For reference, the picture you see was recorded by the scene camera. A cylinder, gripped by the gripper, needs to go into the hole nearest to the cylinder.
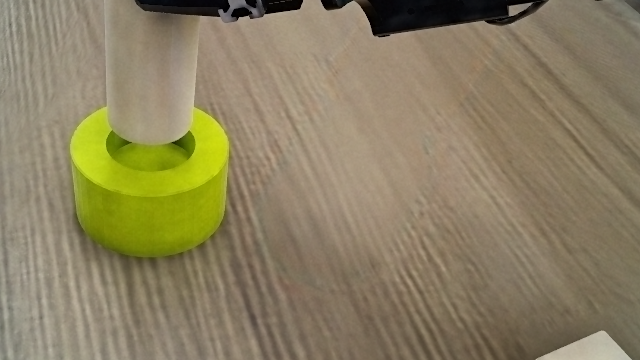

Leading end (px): [150, 118]
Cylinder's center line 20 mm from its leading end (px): [151, 72]
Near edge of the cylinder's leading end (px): [150, 146]
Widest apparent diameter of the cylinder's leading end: 85 px
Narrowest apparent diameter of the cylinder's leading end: 53 px
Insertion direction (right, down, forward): [-0.13, 0.75, 0.65]
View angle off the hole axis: 51 degrees
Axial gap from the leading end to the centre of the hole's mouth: 11.2 mm
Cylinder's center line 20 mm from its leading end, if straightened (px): [149, 70]
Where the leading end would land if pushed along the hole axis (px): [150, 143]

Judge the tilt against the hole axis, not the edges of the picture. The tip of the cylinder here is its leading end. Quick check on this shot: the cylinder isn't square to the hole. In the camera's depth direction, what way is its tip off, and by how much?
Away from the camera, 3°

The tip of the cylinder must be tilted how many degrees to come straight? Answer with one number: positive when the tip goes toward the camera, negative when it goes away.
+3°
